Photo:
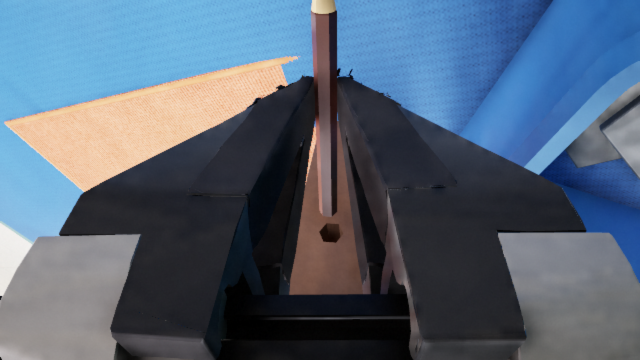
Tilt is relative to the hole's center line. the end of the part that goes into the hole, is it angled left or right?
left

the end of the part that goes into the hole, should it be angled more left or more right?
right

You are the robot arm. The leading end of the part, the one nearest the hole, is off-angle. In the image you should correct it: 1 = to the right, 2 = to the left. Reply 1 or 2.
1

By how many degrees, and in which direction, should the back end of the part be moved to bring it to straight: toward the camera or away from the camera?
6°, toward the camera

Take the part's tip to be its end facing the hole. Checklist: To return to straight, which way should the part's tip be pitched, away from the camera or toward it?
The tip should be pitched 6° away from the camera.
